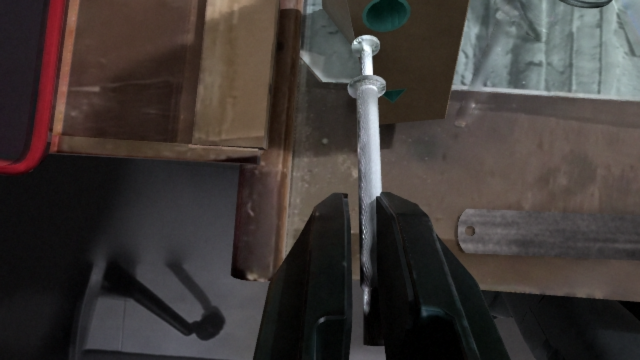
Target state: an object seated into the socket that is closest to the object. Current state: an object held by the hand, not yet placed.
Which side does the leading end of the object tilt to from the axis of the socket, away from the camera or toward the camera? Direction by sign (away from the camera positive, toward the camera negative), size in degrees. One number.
+1
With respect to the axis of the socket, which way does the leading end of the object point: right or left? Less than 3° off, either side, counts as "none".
none
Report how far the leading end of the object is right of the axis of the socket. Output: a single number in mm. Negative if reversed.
-7.8
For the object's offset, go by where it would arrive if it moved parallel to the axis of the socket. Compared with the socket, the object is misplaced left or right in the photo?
Left
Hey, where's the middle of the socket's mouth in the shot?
(386,14)
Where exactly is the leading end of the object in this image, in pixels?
(365,45)
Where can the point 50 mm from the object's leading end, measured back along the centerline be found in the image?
(369,176)
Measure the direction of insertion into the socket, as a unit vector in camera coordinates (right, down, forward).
[0.02, -0.95, 0.31]
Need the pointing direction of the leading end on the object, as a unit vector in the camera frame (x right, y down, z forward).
[0.02, -0.95, 0.33]
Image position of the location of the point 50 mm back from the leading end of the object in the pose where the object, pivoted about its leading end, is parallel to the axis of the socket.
(369,176)
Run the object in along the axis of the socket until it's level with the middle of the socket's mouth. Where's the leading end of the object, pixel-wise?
(364,16)
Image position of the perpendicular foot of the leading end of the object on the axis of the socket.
(387,43)
